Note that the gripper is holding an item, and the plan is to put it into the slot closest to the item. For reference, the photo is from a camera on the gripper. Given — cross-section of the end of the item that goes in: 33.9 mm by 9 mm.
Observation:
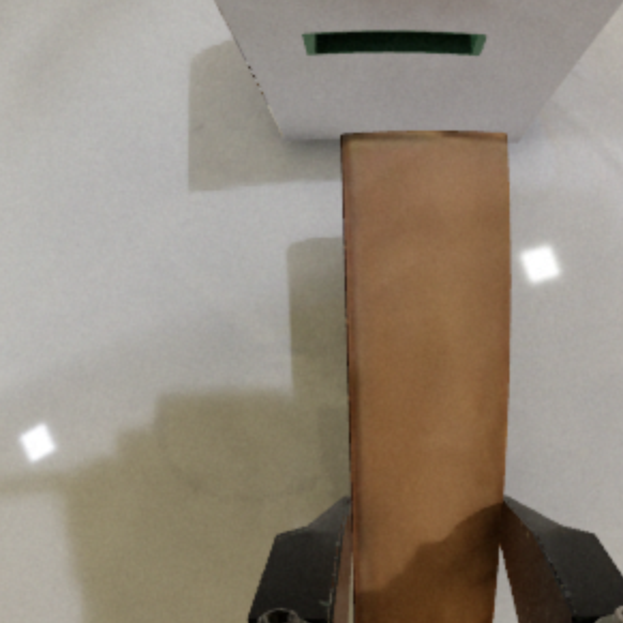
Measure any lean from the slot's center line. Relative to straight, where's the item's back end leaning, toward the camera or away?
It's leaning away from the camera.
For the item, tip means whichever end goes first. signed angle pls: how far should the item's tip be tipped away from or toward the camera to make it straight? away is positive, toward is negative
+3°
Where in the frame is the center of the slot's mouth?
(394, 41)
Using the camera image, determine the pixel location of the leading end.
(423, 133)
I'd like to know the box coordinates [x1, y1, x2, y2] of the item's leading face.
[340, 127, 507, 143]
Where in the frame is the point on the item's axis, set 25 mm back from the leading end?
(426, 244)
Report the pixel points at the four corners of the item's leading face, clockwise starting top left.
(340, 127), (507, 132), (497, 143), (341, 140)
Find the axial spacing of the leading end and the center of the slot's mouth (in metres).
0.0240 m
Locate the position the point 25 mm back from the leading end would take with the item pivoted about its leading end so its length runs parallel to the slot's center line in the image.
(426, 243)
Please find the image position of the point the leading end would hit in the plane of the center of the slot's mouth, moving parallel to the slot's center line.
(418, 41)
